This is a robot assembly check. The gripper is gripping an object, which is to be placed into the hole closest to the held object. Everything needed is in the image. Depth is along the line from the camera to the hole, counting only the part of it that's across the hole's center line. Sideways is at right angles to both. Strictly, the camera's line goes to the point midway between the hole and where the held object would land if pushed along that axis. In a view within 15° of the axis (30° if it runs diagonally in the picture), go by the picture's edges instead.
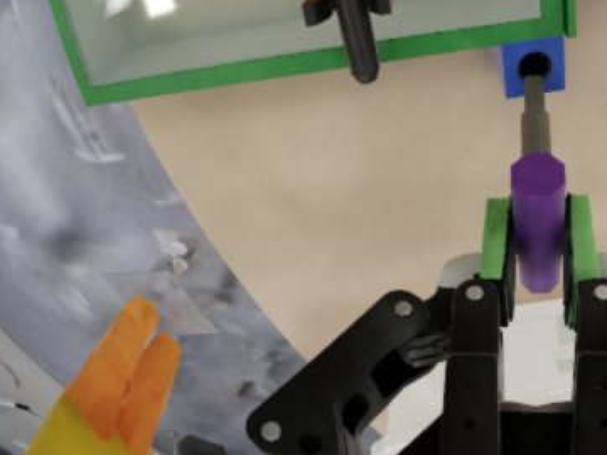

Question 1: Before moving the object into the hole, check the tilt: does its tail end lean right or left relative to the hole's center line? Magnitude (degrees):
16.7 deg left
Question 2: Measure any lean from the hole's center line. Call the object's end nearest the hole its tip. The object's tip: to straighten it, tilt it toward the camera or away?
Away, by 9.8°.
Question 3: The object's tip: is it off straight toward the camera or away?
Toward, by 9.8°.
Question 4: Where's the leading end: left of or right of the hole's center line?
left
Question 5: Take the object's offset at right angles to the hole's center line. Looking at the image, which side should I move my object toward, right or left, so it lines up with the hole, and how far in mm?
Right, 2.9 mm
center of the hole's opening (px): [534, 67]
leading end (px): [533, 80]
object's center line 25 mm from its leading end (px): [535, 123]
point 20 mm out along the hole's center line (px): [545, 88]
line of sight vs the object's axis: 42.9 deg
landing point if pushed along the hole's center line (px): [528, 69]
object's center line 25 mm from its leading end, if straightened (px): [548, 109]
